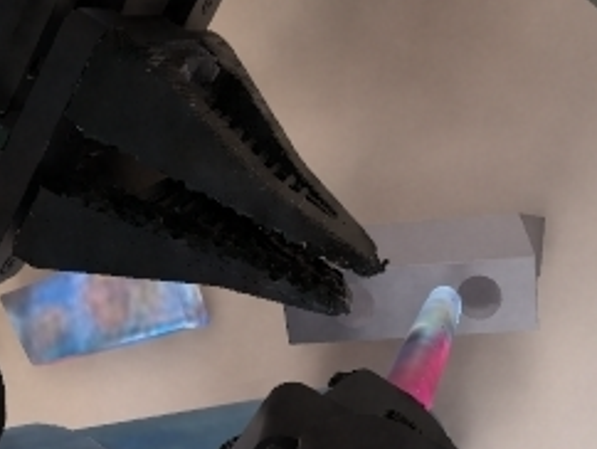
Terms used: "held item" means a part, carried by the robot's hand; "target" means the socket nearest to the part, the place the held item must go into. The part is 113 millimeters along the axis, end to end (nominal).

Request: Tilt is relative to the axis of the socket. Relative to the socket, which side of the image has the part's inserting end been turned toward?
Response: Right
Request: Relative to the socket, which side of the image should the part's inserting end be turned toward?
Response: Left
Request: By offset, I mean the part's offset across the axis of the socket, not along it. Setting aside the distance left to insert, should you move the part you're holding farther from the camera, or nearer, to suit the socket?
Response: Farther
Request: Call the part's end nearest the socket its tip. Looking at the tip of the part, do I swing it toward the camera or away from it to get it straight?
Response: Toward
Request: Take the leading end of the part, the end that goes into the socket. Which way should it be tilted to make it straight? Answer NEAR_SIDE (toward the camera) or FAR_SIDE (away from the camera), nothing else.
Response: NEAR_SIDE
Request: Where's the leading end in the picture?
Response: [449, 292]
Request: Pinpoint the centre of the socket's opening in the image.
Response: [479, 297]
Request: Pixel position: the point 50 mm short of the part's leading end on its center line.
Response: [424, 353]
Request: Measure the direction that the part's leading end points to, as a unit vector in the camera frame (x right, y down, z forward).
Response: [0.26, -0.21, 0.94]
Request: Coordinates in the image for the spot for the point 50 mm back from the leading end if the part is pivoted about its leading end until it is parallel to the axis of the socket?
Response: [456, 375]
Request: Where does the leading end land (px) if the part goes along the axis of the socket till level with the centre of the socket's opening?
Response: [448, 286]
